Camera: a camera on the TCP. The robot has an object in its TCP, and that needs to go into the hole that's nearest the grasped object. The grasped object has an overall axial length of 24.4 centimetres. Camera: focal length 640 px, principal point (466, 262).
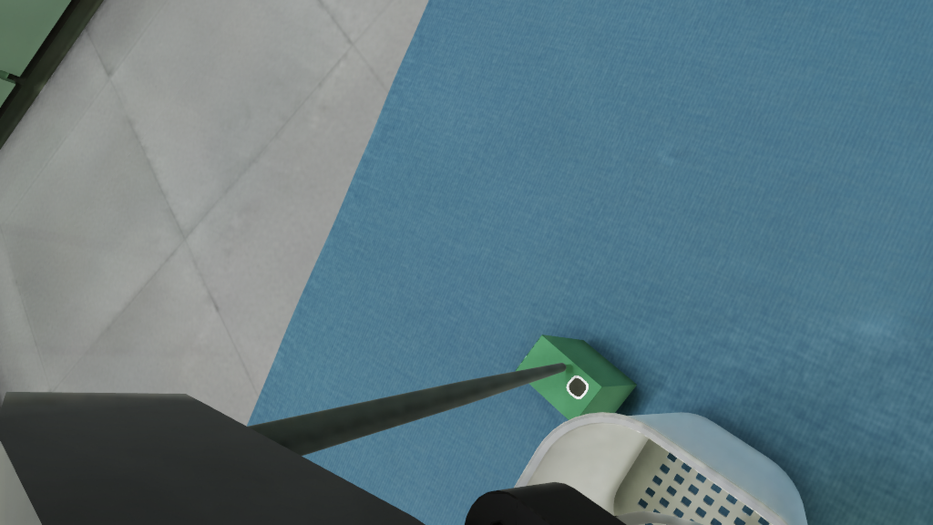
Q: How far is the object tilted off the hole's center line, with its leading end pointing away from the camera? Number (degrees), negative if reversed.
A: 1
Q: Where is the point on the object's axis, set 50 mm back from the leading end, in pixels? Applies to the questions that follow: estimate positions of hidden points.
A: (509, 381)
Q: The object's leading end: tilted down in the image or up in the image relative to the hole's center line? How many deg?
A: Up, 5°
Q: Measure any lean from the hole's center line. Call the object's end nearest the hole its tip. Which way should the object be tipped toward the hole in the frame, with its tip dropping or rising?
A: dropping
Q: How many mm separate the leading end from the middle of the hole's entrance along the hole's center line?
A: 4.8 mm
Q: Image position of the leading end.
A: (562, 367)
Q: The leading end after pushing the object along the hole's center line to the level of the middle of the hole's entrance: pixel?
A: (567, 367)
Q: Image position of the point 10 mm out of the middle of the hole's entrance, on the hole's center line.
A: (568, 387)
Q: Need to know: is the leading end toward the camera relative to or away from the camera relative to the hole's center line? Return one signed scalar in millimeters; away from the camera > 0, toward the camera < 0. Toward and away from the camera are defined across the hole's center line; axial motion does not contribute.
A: 3.8
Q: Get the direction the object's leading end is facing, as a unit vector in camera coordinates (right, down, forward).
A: [0.47, 0.06, 0.88]
